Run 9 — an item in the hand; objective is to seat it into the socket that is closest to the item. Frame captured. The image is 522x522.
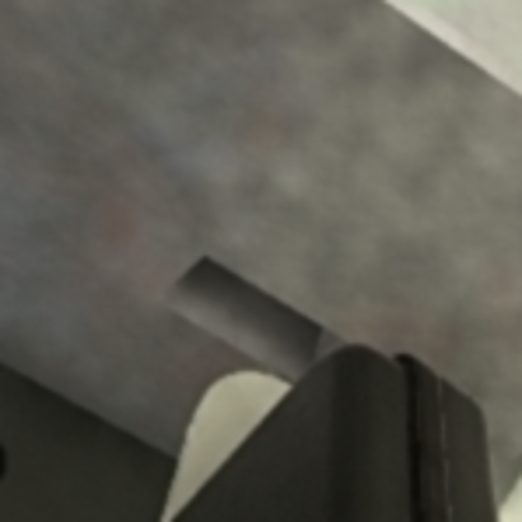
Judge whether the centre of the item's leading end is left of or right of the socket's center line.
right

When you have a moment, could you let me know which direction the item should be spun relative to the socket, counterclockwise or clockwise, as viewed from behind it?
Clockwise

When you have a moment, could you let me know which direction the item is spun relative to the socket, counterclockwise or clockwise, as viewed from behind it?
Counterclockwise

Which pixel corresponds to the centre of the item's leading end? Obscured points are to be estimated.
(267, 388)

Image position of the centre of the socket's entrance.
(256, 324)

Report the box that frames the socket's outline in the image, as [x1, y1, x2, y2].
[154, 255, 359, 387]

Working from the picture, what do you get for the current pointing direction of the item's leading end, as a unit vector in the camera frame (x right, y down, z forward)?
[0.19, -0.78, 0.60]

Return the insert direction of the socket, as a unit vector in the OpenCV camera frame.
[0.24, -0.78, 0.58]

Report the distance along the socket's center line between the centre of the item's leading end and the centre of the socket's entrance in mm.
4.7 mm

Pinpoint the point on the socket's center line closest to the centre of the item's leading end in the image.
(238, 378)

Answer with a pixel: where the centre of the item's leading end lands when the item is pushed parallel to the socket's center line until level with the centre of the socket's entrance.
(285, 334)
